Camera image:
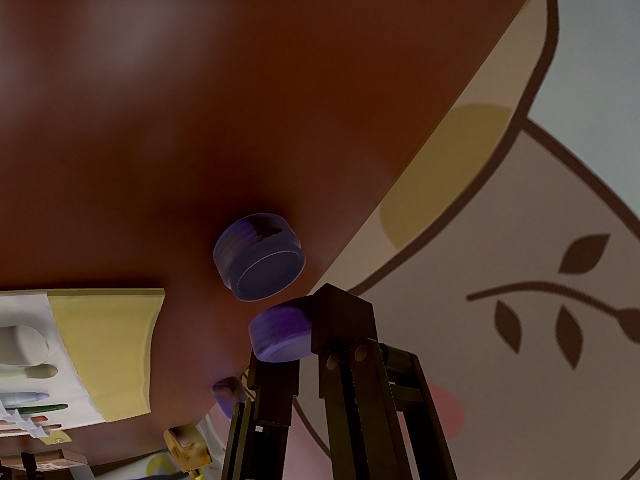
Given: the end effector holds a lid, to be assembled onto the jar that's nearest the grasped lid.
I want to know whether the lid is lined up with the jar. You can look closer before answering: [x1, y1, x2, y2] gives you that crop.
[210, 200, 390, 380]
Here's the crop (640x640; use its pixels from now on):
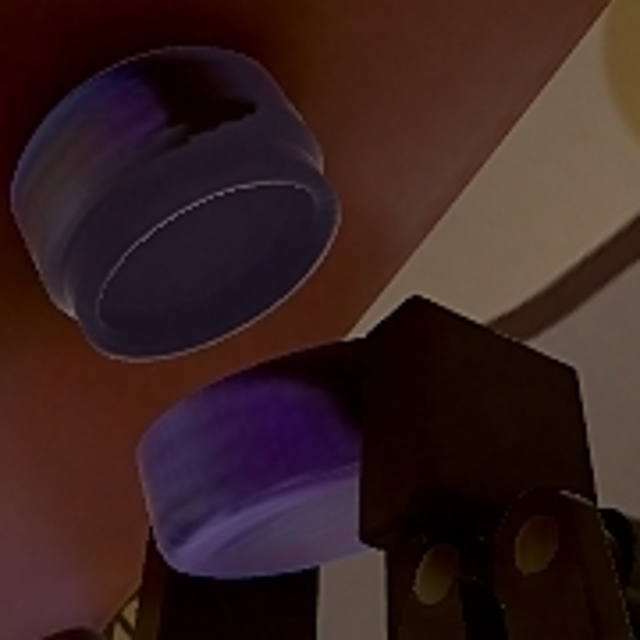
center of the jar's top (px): (215, 274)
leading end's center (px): (312, 422)
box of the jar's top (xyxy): [82, 169, 340, 362]
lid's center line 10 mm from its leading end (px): (341, 515)
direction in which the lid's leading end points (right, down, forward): [-0.31, -0.77, 0.55]
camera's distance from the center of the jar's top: 10.7 cm
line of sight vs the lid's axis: 70°
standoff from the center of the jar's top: 19.8 mm
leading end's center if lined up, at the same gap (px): (308, 424)
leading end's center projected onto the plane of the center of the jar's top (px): (218, 272)

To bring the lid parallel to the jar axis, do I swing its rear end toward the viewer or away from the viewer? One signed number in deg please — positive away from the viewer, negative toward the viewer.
2

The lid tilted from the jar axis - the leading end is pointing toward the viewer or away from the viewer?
away

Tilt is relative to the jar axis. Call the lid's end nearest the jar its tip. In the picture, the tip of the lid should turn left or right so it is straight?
left

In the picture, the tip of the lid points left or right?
right
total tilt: 14°
